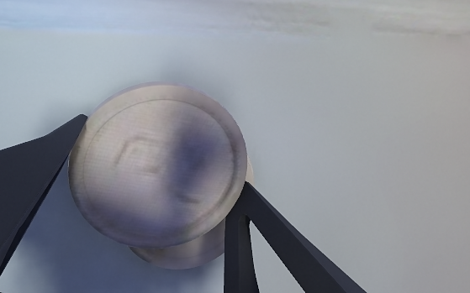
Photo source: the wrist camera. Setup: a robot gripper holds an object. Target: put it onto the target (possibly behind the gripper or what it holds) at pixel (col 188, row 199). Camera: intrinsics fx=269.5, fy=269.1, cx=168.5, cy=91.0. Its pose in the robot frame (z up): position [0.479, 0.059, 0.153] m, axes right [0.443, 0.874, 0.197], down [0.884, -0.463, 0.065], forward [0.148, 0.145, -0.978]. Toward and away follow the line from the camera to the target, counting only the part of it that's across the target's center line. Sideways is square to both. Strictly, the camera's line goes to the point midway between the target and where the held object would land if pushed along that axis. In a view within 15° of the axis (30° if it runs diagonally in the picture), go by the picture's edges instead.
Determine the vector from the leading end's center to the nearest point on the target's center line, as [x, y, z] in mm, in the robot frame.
[30.7, 4.3, 0.0]
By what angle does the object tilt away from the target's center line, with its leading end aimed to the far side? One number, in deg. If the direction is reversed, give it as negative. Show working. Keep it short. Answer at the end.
Leading end at [159, 163]
10 mm back along its center line: [162, 174]
If it were straight, that would be at [163, 171]
The difference has a component of 2.5 px to the far side
At about 2.2 px/mm, that's 2.5 / 2.2 = 1.1 mm
Its rear end leans asin(1.1 / 10) = 6° that way, so its leading end points to the near side
Final answer: -6
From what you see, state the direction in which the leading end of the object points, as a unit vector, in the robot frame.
[-0.11, 0.13, -0.98]
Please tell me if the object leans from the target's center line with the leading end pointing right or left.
right
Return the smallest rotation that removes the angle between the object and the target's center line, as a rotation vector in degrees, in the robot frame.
[-8, -7, 0]
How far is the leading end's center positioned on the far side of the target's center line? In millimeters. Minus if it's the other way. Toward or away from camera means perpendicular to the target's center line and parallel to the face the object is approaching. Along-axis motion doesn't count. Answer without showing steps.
-30.7
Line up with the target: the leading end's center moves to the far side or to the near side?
far side
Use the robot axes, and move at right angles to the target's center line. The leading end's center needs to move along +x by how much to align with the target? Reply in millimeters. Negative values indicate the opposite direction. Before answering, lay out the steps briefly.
Move right ≈ 3.8 mm, along [-0.02, 1.00, 0.00]
Move to the far side ≈ 30.7 mm, along [1.00, 0.02, 0.00]
x: 3.8 × -0.02 + 30.7 × 1.0 = 30.6 mm
Final answer: 30.6
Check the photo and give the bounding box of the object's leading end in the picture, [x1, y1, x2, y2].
[71, 80, 240, 236]
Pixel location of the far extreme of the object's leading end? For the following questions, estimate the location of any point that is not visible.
[195, 225]
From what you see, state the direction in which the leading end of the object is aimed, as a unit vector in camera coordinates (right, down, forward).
[-0.13, -0.23, 0.97]
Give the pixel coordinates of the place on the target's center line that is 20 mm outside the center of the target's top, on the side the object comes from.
[199, 219]
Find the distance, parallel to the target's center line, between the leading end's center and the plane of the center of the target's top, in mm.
13.8 mm
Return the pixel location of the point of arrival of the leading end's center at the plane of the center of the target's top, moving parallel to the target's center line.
[155, 154]
